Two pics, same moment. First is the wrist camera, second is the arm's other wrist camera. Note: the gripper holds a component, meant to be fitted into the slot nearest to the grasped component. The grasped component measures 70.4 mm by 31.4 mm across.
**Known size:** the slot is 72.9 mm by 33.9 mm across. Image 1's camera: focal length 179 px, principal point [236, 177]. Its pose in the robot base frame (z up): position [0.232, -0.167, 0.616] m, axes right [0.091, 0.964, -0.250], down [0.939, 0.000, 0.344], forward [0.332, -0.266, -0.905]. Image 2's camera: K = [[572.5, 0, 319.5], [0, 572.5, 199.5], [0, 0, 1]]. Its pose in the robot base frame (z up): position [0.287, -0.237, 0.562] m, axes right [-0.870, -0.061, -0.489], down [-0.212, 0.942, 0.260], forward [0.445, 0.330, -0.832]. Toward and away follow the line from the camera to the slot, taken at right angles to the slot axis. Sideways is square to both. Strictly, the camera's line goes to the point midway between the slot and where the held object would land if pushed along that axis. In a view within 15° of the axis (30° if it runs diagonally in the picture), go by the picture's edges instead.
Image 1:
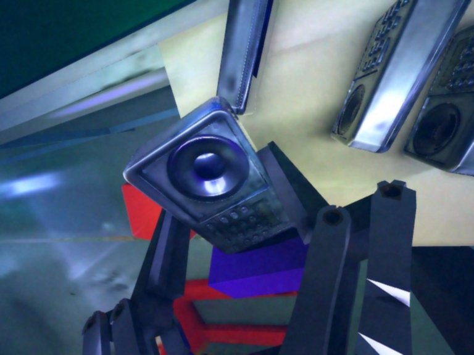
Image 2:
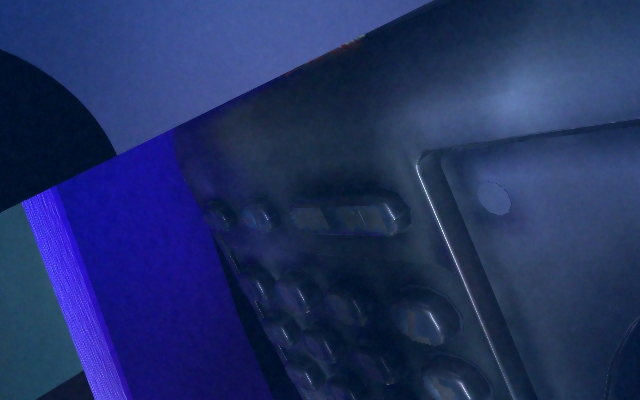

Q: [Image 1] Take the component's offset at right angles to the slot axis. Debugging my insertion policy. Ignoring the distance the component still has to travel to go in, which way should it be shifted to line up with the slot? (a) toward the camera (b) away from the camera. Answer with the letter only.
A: b
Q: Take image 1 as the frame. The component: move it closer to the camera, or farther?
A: Farther
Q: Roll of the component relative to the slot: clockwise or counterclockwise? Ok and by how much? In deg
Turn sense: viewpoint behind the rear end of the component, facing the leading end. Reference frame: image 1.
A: Counterclockwise, 11 deg
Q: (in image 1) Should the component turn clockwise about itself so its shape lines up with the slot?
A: Yes
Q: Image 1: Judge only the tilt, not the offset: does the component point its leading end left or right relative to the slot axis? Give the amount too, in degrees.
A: Left, 1 deg
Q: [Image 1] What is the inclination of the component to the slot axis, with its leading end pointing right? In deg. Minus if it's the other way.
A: -1
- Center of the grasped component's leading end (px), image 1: [258, 229]
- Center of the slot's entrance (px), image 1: [260, 231]
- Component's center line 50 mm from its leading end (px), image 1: [228, 196]
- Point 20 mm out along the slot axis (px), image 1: [250, 221]
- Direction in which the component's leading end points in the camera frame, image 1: [0.51, 0.65, 0.56]
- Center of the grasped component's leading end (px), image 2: [314, 273]
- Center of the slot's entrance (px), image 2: [294, 232]
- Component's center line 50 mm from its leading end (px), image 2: [576, 309]
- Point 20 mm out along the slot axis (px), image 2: [352, 233]
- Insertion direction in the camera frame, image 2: [-0.54, 0.04, 0.84]
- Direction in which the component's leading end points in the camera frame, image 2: [-0.55, 0.03, 0.83]
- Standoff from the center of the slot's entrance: 14.9 mm
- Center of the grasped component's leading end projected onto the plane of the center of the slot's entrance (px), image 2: [274, 268]
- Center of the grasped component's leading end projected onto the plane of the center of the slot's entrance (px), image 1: [265, 236]
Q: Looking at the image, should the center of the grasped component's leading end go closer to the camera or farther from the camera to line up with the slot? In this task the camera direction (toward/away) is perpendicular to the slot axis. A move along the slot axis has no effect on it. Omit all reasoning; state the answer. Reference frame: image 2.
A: Farther
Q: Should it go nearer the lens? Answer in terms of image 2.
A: No
